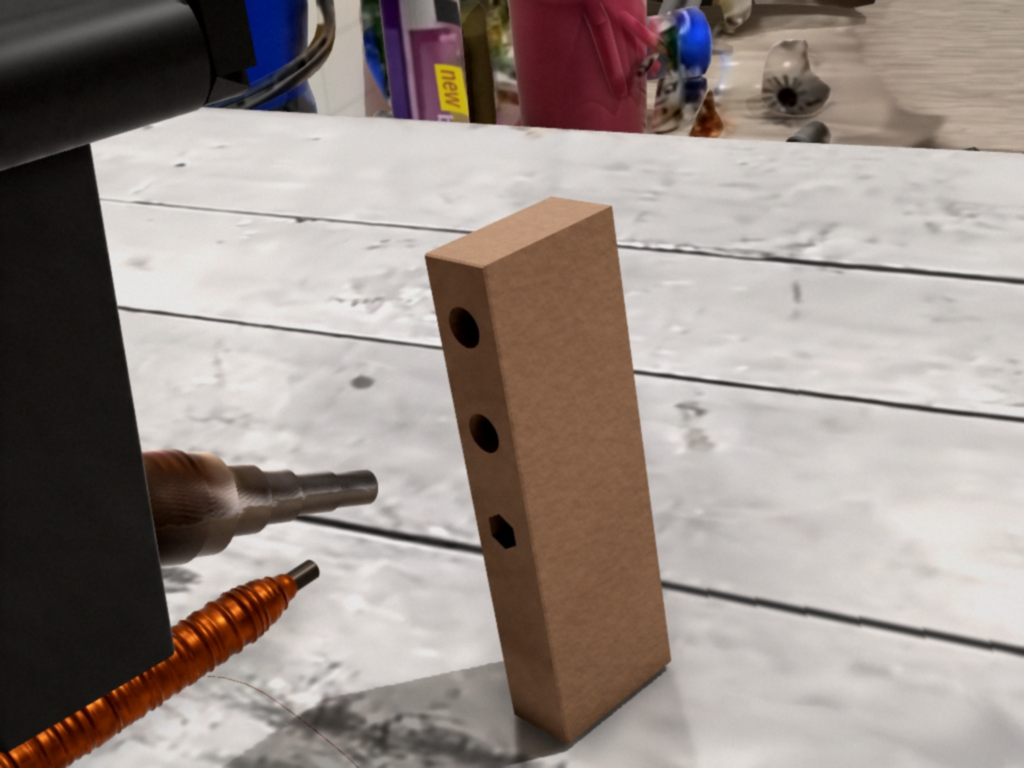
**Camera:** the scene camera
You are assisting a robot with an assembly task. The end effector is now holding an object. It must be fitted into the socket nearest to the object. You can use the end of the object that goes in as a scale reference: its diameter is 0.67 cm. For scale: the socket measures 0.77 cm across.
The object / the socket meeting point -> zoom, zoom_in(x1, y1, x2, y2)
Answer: zoom_in(200, 300, 530, 630)
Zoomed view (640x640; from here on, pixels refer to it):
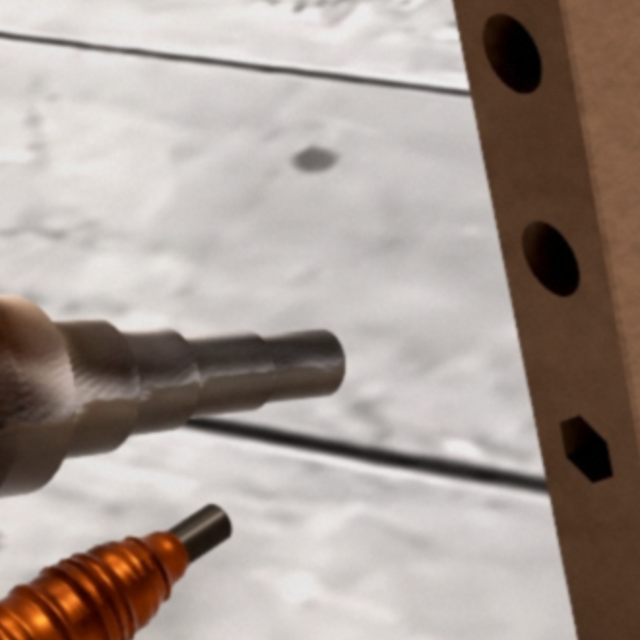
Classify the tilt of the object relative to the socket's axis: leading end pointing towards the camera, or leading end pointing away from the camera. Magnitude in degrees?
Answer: Away, 18°
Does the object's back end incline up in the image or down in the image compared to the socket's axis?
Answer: Up
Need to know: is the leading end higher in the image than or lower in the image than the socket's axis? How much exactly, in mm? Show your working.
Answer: Leading end at (327, 362), socket at (550, 258)
Gap along the axis ≈ 26.1 mm
Pushed straight in, it lands at (549, 236)
Its miss has a component of 20.2 px up in the image
Scale that way ≈ 10.95 px/mm
Offset = 20.2 / 10.95 = 1.8 mm
Answer: Higher, 1.8 mm
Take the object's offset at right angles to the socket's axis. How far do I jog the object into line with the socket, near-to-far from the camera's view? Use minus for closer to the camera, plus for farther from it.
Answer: +1.8 mm
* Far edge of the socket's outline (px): (530, 270)
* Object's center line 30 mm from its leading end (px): (40, 392)
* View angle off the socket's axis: 57°
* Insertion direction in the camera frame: [0.71, -0.40, 0.58]
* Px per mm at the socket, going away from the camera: 6.0
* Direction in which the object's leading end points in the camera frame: [0.65, -0.02, 0.76]
